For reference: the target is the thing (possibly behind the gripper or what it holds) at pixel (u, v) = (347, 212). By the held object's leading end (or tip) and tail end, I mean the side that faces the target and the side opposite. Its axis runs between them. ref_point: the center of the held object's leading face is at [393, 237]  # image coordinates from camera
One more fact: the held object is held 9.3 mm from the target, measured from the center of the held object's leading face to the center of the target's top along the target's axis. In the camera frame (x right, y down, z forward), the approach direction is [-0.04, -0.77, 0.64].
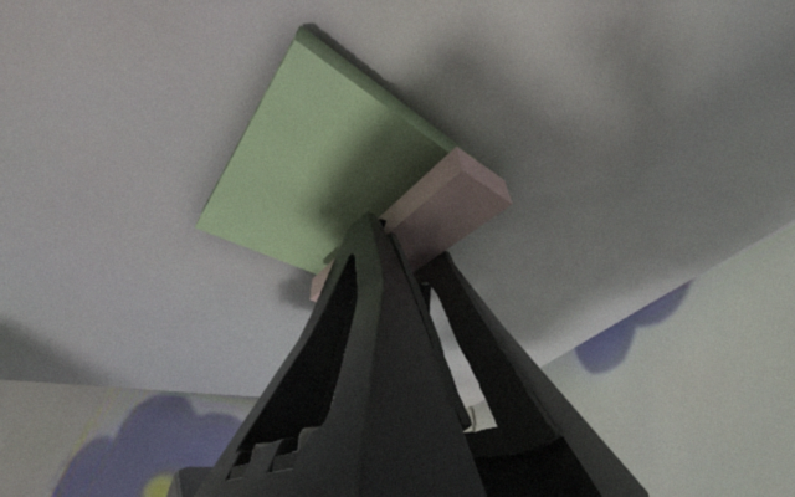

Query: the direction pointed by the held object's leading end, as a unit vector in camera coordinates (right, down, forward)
[-0.05, -0.80, 0.59]
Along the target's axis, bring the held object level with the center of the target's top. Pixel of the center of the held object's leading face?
[392, 217]
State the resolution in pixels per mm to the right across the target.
3.0
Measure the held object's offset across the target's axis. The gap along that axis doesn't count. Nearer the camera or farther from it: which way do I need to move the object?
Nearer the camera.
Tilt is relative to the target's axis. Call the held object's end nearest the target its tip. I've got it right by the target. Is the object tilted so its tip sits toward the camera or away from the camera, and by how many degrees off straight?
Tip toward the camera, 3°
